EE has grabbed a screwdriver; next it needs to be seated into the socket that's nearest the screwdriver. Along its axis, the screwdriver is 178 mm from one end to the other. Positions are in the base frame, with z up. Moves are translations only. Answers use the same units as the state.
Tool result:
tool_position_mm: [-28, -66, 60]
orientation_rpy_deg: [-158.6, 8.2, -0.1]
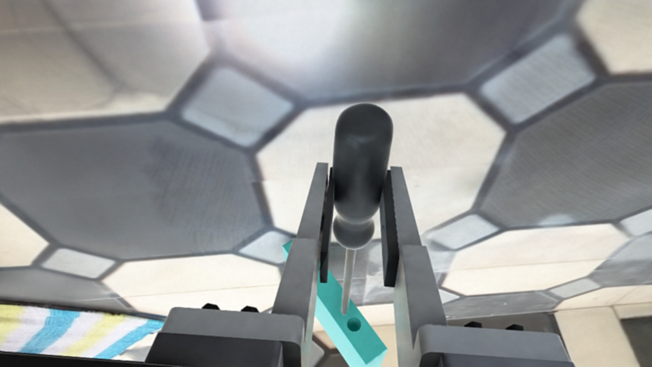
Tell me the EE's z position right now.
60 mm
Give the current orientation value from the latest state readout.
[-158.6, 8.2, -0.1]
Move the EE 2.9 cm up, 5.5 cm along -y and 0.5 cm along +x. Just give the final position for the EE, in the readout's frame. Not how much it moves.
[-23, -121, 89]
